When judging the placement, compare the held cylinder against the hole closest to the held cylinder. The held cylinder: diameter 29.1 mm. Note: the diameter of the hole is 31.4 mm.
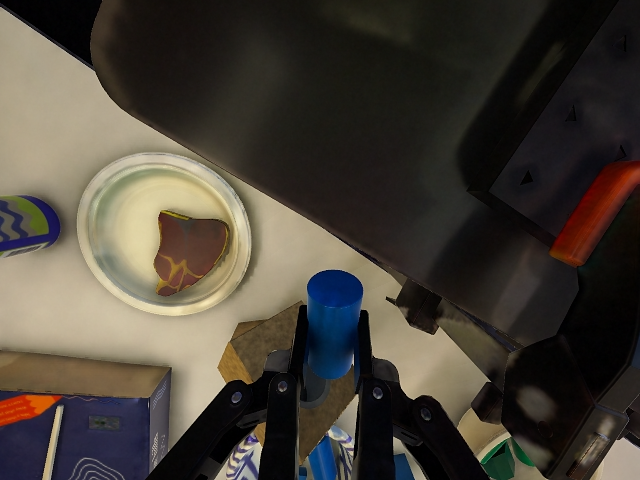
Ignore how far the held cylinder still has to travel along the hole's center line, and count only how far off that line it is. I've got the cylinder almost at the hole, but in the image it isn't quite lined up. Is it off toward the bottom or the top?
bottom

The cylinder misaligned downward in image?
Yes

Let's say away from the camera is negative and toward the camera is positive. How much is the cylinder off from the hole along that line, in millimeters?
-1 mm

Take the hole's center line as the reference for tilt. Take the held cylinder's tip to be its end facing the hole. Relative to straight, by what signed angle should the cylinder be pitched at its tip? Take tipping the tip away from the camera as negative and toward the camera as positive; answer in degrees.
+10°

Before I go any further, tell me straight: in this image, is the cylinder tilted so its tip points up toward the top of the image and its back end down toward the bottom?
No

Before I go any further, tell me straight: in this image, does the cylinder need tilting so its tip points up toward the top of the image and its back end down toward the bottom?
Yes

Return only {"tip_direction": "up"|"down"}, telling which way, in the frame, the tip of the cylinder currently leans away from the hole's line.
{"tip_direction": "down"}
